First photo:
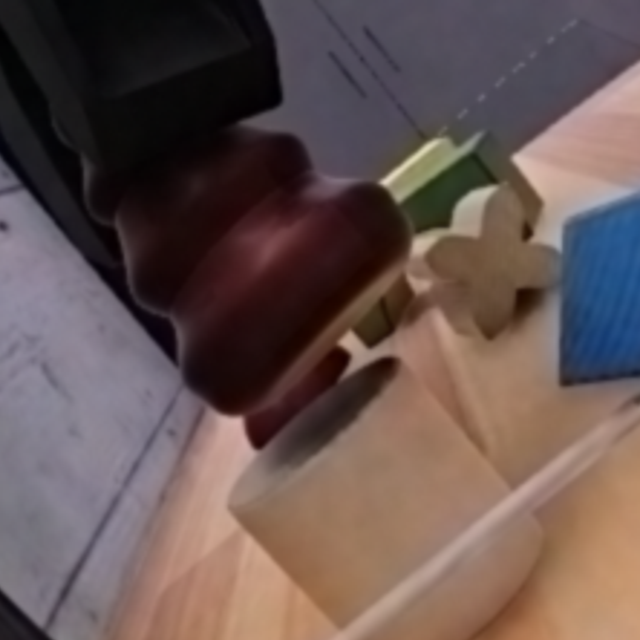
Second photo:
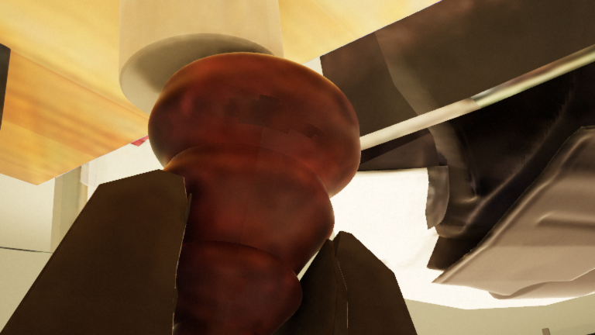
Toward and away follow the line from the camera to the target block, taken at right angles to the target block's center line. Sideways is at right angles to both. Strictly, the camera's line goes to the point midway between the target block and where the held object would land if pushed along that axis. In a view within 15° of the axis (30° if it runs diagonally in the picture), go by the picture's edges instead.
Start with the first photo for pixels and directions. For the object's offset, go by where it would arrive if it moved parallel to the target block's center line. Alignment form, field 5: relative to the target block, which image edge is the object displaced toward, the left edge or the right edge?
Right edge

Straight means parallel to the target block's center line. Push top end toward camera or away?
toward

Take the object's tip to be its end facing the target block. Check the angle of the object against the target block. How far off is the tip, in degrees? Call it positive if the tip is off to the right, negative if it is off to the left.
+5°

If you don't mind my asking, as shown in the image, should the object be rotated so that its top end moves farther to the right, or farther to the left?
Its top end should move 5° farther to the right.
